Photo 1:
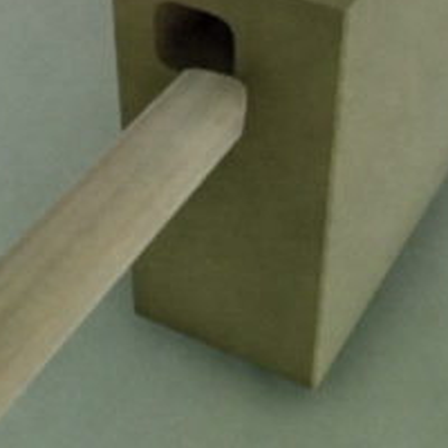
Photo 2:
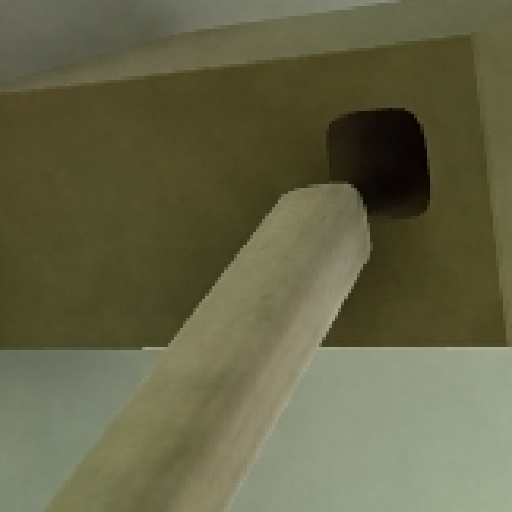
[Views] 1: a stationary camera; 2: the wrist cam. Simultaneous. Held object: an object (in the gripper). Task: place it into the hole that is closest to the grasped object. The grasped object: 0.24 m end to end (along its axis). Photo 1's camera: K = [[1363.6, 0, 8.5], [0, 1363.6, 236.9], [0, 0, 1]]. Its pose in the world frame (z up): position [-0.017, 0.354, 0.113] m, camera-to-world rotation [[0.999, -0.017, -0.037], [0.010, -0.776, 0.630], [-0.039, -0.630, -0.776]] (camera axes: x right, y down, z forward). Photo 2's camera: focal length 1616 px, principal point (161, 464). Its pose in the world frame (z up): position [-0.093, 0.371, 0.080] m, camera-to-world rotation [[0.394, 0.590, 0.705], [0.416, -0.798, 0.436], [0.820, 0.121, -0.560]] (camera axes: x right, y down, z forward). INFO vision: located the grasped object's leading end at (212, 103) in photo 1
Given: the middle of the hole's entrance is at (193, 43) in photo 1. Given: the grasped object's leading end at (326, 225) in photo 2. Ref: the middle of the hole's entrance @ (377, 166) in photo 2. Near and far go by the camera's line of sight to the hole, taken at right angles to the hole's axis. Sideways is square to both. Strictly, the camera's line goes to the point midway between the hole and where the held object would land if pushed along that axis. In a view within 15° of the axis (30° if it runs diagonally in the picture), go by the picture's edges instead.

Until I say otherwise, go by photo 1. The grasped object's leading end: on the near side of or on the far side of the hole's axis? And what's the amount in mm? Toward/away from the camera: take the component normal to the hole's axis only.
1.4 mm to the far side
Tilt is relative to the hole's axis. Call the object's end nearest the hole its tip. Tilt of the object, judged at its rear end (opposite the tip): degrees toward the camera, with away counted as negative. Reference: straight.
17°
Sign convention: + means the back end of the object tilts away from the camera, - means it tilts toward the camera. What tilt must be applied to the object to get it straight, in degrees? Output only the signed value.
+17
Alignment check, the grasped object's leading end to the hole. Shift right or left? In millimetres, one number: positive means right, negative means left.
-5.5
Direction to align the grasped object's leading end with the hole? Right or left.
Left
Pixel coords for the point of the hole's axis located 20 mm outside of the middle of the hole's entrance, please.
(94, 164)
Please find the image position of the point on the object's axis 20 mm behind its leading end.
(133, 188)
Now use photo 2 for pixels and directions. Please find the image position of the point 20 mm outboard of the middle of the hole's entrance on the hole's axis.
(257, 221)
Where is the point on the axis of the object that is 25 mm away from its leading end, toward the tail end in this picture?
(257, 330)
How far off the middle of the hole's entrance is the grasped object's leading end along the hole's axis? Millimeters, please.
3.6 mm
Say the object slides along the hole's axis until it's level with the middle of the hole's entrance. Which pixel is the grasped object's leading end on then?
(345, 215)
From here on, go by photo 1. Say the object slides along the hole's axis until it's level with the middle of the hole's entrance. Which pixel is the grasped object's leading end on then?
(228, 82)
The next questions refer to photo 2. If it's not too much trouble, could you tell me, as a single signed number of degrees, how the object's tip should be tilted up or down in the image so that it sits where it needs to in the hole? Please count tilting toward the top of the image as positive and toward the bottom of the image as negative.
-10°
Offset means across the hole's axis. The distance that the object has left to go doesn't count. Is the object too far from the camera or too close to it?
Too far from the camera, by 5.0 mm.
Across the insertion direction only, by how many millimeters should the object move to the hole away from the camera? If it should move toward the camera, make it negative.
-5.0 mm
